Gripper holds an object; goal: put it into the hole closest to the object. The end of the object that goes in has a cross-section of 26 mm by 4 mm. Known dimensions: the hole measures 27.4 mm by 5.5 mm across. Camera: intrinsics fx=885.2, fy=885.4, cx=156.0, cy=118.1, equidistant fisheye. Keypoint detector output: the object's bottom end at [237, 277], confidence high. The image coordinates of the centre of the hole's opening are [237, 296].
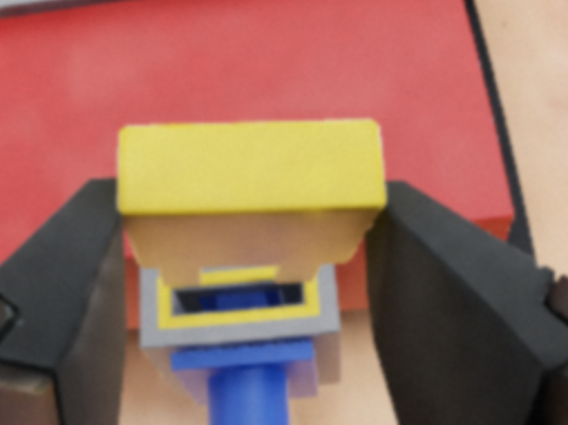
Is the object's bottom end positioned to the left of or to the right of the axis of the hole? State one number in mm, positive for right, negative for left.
1.1
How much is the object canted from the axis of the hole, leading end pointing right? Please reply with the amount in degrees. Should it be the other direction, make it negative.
-5
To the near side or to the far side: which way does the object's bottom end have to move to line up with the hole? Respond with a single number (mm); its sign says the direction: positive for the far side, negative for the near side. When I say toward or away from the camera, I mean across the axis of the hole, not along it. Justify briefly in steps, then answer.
Leading end at [237, 277], hole at [237, 296]
Gap along the axis ≈ 29.7 mm
Pushed straight in, it lands at [253, 327]
Its miss has a component of 35.4 px to the near side
Scale that way ≈ 4.48 px/mm
Offset = 35.4 / 4.48 = 7.9 mm
Answer: 7.9
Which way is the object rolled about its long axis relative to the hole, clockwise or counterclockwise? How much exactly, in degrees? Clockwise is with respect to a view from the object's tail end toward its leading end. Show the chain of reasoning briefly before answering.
Across its leading end, its midline runs from [167, 279] to [306, 275]
Matched to the hole, that would run from [167, 281] to [306, 273]
So it's rolled about 2° clockwise
Answer: 2° clockwise
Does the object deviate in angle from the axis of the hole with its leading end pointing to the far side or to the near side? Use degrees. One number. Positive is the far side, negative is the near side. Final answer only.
11
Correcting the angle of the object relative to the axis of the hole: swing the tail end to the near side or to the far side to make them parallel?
far side
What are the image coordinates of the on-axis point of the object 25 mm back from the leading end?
[241, 243]
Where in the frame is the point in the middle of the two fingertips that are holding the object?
[245, 218]
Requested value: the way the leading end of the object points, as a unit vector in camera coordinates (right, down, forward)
[0.06, 0.38, 0.92]
